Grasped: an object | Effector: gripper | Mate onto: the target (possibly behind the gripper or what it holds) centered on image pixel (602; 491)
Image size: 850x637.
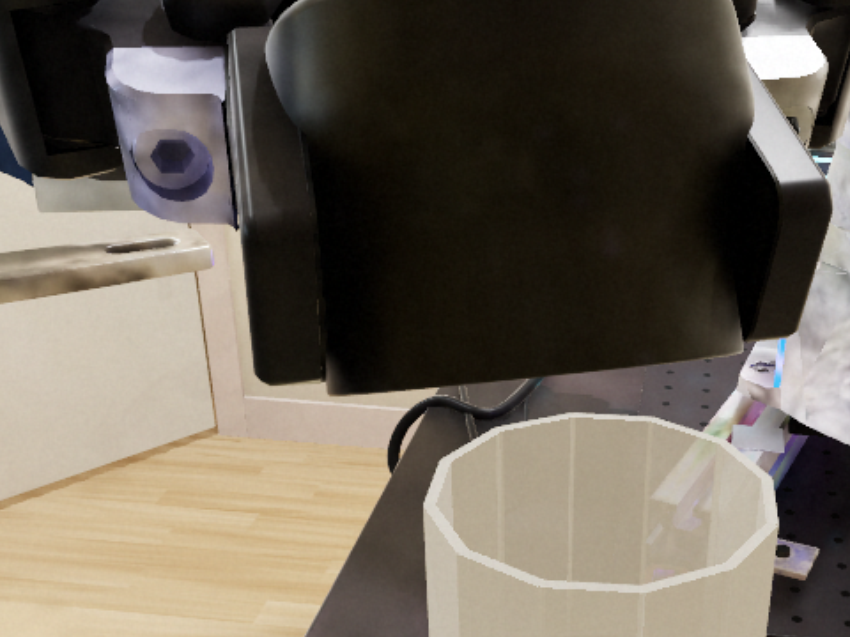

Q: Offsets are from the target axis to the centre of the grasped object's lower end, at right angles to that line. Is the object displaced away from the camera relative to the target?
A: Yes

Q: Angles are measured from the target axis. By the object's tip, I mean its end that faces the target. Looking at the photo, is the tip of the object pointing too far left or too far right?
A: It's pointing too far right.

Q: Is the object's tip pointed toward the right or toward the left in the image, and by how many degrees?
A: Toward the right, 6.9°

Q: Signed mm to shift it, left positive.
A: -7.7 mm

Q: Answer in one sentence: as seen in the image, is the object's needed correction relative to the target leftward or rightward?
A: Its needed correction is rightward.

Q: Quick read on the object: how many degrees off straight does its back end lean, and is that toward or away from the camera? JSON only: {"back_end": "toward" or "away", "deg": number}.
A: {"back_end": "away", "deg": 23.7}
